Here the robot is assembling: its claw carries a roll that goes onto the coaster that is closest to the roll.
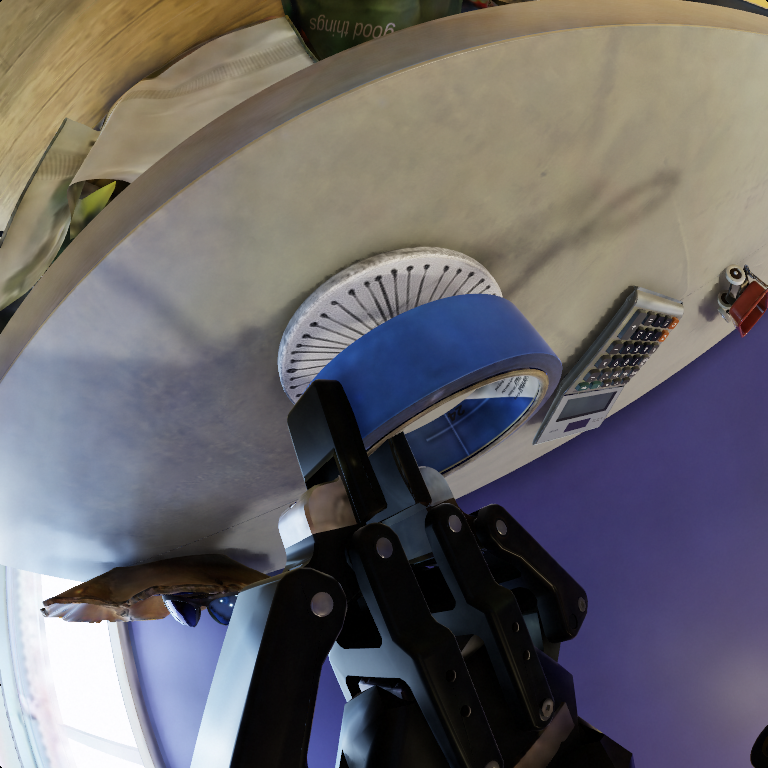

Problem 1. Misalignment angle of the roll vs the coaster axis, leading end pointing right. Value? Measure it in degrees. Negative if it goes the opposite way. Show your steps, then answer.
Leading end at (419, 387)
20 mm back along its center line: (444, 432)
If it were straight, that would be at (440, 432)
The difference has a component of 4.1 px right
At about 2.88 px/mm, that's 4.1 / 2.88 = 1.4 mm
Its tail end leans asin(1.4 / 20) = 4° that way, so its leading end points left
So: -4
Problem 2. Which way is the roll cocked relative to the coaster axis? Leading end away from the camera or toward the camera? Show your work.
Leading end at (419, 387)
20 mm back along its center line: (444, 432)
If it were straight, that would be at (440, 432)
The difference has a component of 1.9 px away from the camera
At about 1.09 px/mm, that's 1.9 / 1.09 = 1.7 mm
Its tail end leans asin(1.7 / 20) = 5° that way, so its leading end points toward the camera
So: Toward
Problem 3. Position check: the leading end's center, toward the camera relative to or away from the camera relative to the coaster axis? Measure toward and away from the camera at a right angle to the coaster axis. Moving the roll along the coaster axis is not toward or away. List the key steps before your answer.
Leading end at (419, 387), coaster at (399, 356)
Gap along the axis ≈ 24.8 mm
Pushed straight on, it lands at (396, 340)
Its miss has a component of 16.3 px toward the camera
Scale that way ≈ 1.43 px/mm
Offset = 16.3 / 1.43 = 11.4 mm
So: Toward
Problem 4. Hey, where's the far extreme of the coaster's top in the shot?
(424, 406)
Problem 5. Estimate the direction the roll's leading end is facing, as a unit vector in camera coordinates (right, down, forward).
[-0.41, -0.78, 0.47]
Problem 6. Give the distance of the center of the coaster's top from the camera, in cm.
16.2 cm
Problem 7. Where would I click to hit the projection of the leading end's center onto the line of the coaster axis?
(421, 402)
